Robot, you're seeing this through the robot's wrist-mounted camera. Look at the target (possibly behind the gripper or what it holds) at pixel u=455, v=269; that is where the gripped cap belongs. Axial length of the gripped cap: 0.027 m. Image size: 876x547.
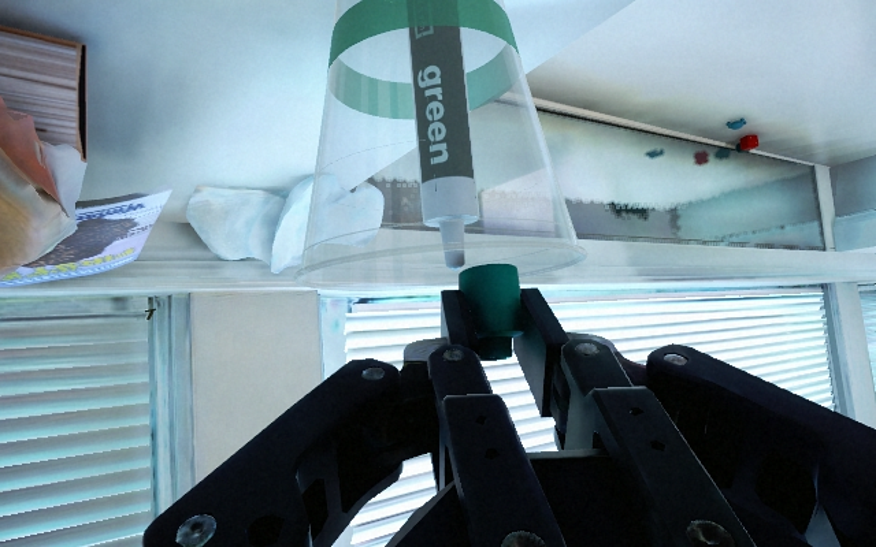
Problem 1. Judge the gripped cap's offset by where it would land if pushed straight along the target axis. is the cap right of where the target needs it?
yes

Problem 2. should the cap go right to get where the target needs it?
no

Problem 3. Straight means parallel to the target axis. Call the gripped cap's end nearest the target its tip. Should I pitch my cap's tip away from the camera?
No.

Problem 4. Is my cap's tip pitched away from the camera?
Yes.

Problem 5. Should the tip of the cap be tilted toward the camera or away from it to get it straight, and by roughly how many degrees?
Toward the camera, 9°
